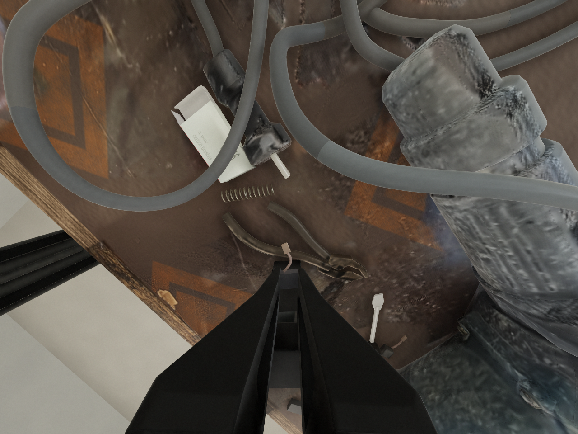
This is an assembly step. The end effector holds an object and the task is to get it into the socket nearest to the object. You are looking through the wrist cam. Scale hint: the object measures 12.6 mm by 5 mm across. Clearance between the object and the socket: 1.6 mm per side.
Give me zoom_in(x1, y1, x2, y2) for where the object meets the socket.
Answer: zoom_in(250, 230, 370, 350)
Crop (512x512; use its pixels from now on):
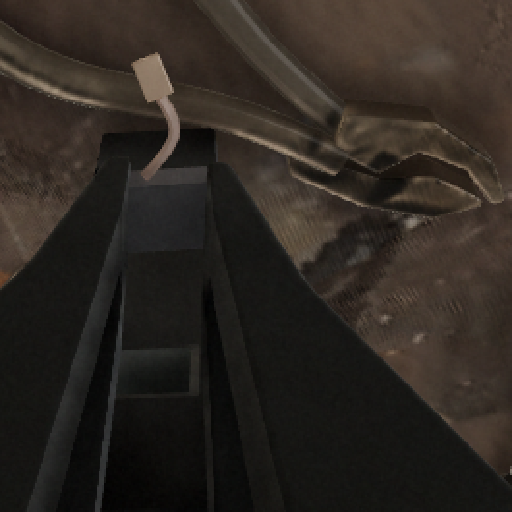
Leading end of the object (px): (165, 242)
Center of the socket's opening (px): (137, 371)
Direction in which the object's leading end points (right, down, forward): [-0.01, 0.98, 0.17]
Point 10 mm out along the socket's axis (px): (130, 316)
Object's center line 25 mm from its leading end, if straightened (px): (148, 84)
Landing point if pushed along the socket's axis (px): (177, 359)
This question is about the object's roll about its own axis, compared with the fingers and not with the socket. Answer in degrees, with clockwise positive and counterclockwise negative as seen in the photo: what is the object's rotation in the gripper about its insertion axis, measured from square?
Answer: -10.1°
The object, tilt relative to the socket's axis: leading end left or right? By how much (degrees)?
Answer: Left, 6.6°
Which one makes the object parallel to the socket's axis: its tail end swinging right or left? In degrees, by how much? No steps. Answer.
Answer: Left, 6.6°
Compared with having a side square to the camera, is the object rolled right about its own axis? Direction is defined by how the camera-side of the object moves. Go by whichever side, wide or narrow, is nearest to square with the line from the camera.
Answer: Yes
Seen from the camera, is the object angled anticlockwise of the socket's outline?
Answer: Yes
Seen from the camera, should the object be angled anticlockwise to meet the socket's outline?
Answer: No
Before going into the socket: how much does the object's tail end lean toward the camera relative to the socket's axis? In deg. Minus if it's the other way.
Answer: -6.2
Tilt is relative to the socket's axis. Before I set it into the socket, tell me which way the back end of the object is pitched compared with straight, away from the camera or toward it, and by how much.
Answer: Away from the camera by 6.2°
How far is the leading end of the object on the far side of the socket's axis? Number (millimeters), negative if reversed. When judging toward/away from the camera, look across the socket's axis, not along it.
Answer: +1
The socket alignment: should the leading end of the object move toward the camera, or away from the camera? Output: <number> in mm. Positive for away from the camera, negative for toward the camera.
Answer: -1
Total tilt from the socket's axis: 9.0°
